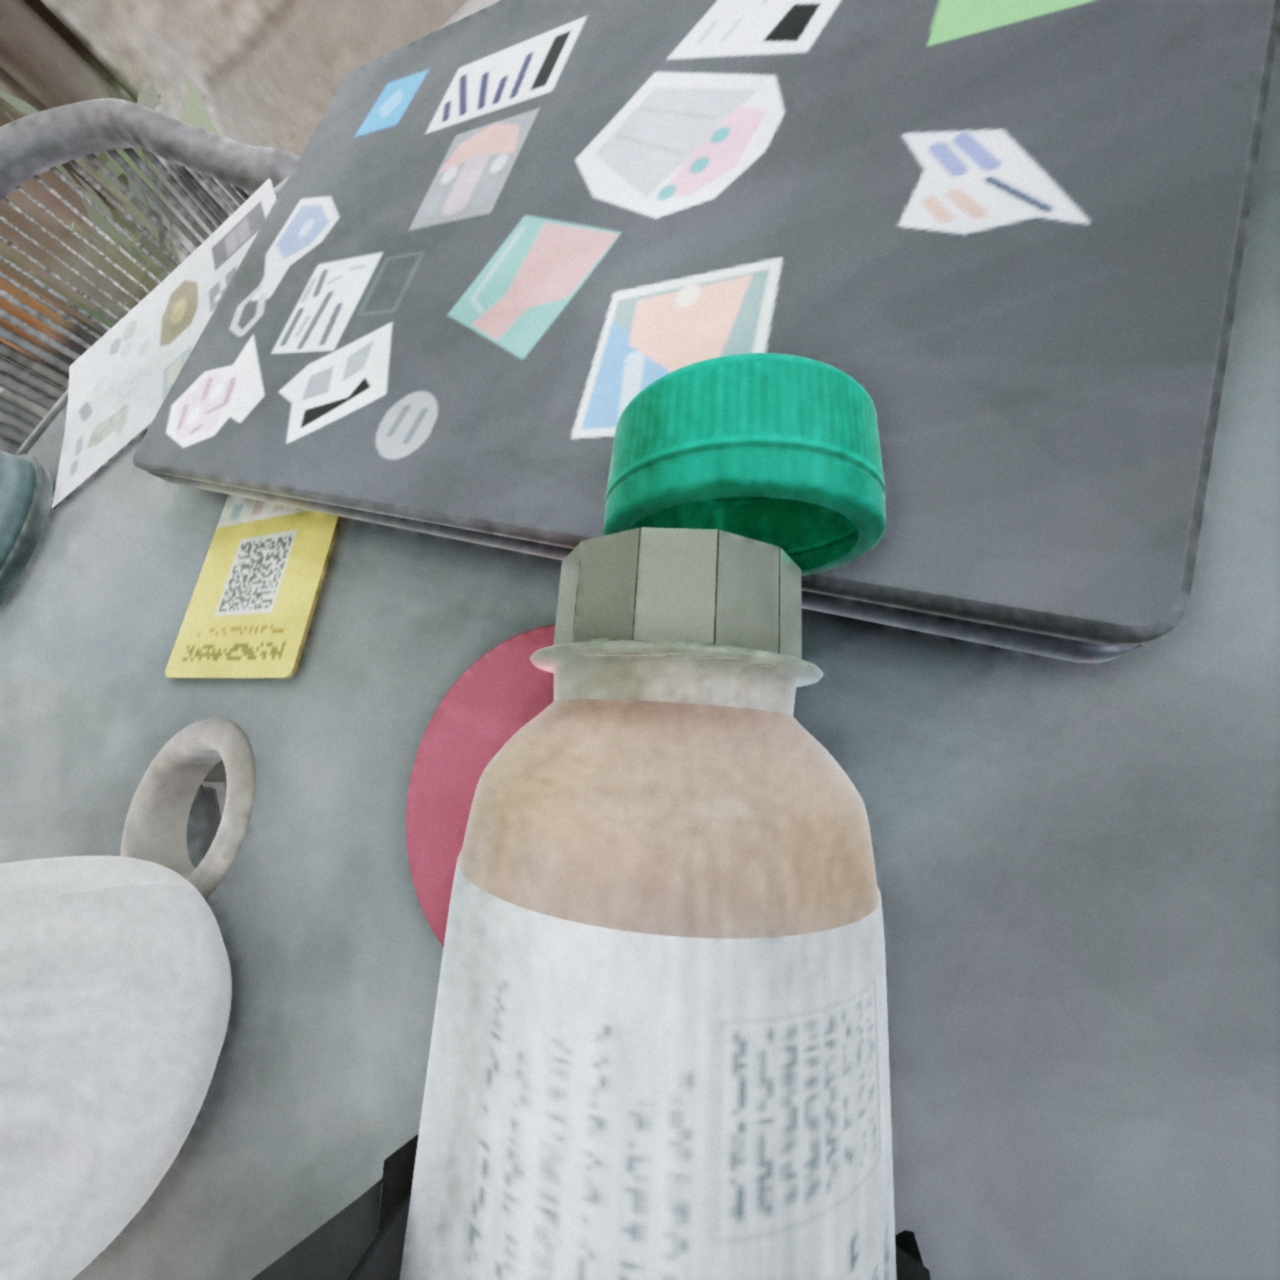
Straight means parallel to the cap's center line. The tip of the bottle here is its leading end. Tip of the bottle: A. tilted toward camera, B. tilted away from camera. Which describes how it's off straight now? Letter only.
B

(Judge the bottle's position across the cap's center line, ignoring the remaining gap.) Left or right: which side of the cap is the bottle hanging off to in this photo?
left
